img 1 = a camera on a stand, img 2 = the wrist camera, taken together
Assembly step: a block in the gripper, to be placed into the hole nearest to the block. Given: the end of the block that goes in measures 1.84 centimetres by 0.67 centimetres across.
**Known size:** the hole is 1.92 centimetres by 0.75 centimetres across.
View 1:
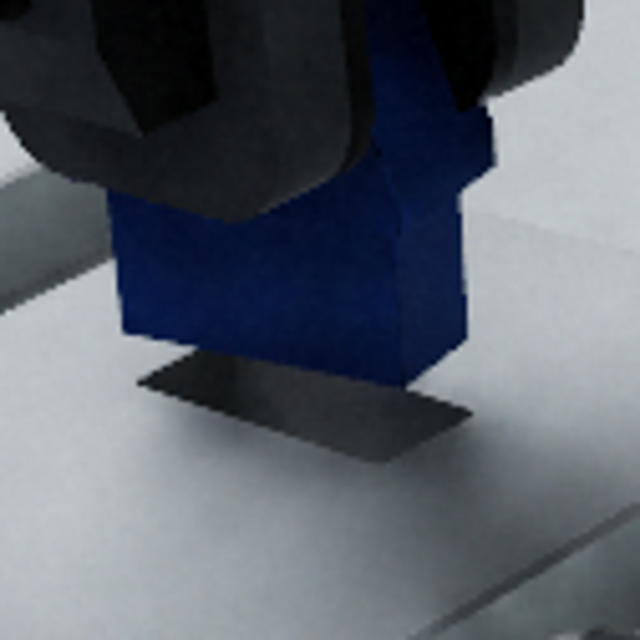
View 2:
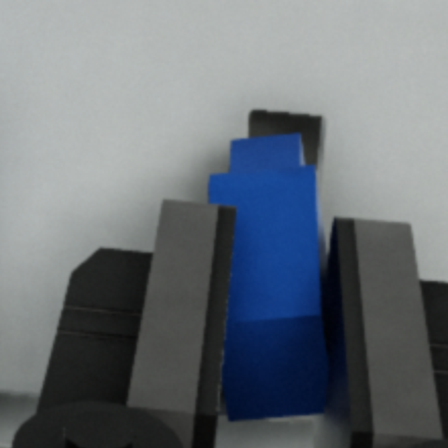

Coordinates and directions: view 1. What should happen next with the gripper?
Turn the block 10 deg clockwise, as seen from its rear end. Then slide it straight in.

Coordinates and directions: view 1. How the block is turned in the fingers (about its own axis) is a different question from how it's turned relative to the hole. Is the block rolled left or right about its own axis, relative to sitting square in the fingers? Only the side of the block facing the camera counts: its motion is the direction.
Right
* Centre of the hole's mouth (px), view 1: [301, 395]
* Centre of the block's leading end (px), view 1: [293, 335]
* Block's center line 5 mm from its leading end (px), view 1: [285, 250]
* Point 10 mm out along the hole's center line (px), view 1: [282, 226]
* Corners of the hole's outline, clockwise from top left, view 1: [133, 383], [226, 333], [477, 407], [383, 461]
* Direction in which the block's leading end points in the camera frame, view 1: [0.12, 0.83, 0.54]
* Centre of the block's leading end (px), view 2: [277, 221]
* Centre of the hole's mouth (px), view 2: [280, 203]
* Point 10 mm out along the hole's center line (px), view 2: [278, 251]
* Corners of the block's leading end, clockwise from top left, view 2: [230, 139], [300, 132], [323, 301], [255, 307]
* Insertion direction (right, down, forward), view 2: [0.09, -0.30, 0.95]
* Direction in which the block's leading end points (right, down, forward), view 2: [0.08, -0.32, 0.94]
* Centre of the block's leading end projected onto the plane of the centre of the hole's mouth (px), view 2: [278, 204]
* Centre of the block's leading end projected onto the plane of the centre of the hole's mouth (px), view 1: [300, 396]
